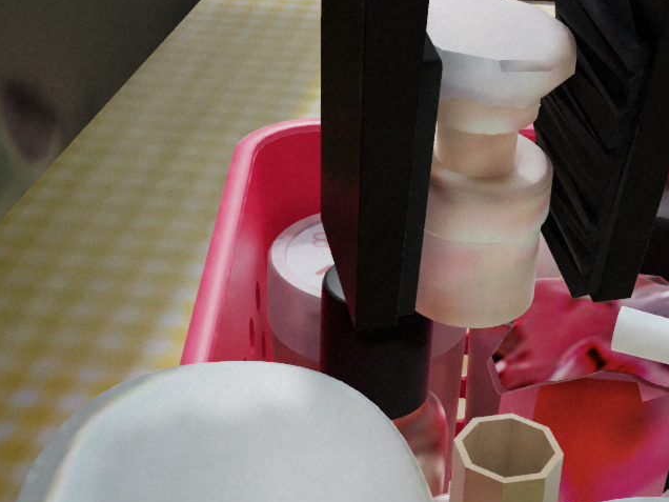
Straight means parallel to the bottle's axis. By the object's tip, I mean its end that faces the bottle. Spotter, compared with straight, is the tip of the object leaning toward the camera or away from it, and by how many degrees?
Away from the camera, 5°

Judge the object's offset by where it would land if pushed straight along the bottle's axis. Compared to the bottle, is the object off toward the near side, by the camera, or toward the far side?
Toward the far side, 0.8 mm.

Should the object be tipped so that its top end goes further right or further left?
left

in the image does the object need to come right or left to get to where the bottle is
right
